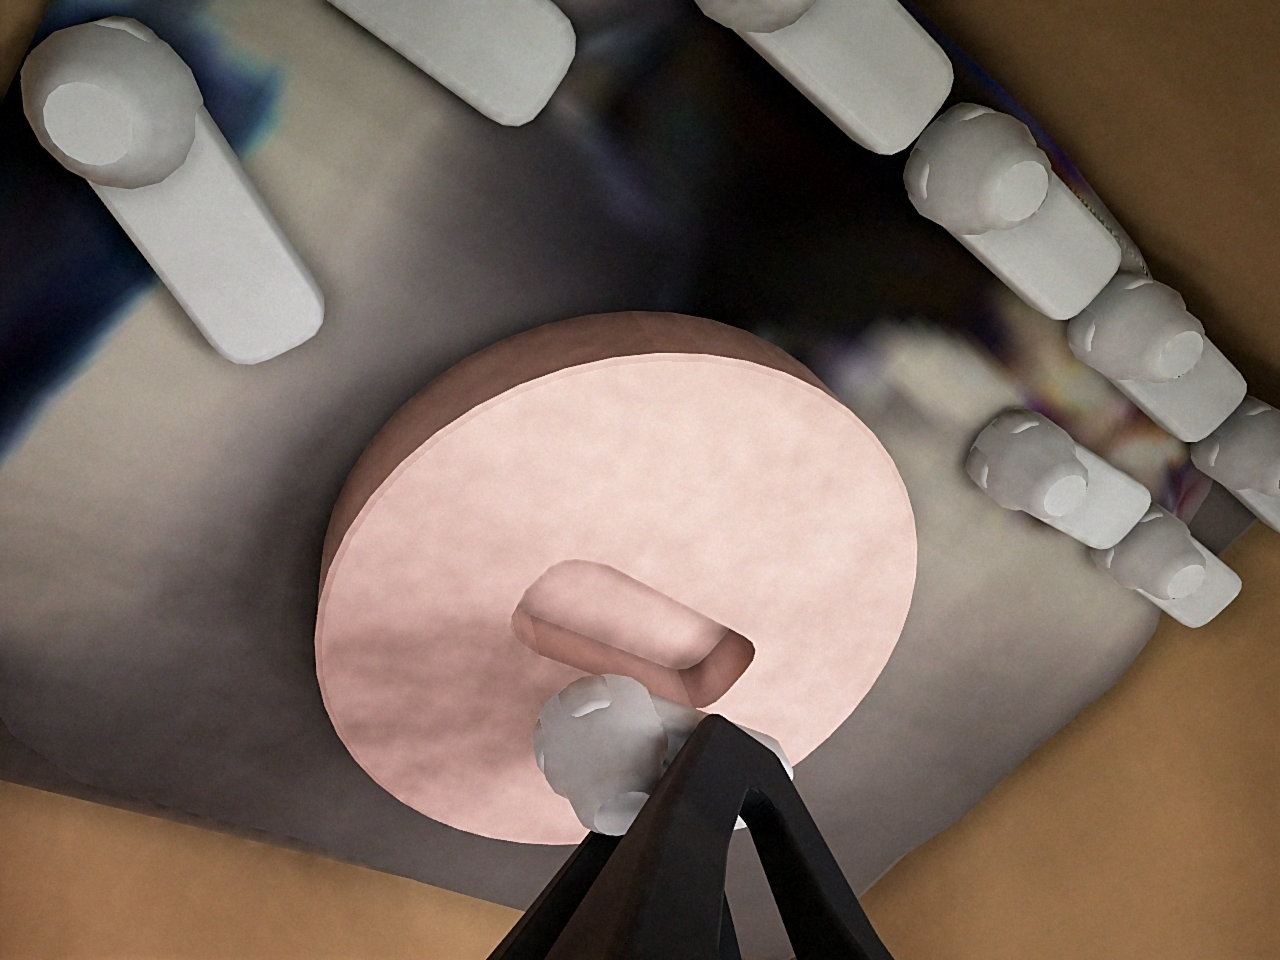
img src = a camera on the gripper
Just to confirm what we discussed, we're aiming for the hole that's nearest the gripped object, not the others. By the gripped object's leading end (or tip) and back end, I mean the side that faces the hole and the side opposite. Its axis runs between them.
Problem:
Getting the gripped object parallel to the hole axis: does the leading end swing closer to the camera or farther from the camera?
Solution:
Farther

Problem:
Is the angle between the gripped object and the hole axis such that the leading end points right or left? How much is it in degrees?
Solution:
Left, 1°

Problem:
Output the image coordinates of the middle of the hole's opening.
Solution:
(638, 639)

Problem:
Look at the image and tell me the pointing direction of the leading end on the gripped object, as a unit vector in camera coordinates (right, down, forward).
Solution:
[-0.27, -0.51, 0.81]

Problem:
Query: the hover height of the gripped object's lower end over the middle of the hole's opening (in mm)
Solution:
20 mm

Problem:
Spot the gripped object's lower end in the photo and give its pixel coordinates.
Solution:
(660, 737)

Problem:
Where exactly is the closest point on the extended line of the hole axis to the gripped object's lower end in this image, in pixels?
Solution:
(668, 718)

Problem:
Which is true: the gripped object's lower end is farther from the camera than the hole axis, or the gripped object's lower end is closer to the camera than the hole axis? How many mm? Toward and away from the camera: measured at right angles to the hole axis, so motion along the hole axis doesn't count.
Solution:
Farther, 3 mm

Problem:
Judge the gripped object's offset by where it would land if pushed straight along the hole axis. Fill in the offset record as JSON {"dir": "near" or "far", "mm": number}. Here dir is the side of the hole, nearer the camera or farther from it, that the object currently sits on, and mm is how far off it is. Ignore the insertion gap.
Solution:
{"dir": "far", "mm": 3}

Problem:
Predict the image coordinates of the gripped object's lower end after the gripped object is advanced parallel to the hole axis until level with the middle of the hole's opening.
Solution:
(631, 656)

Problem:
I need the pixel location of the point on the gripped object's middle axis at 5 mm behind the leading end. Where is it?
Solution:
(669, 760)
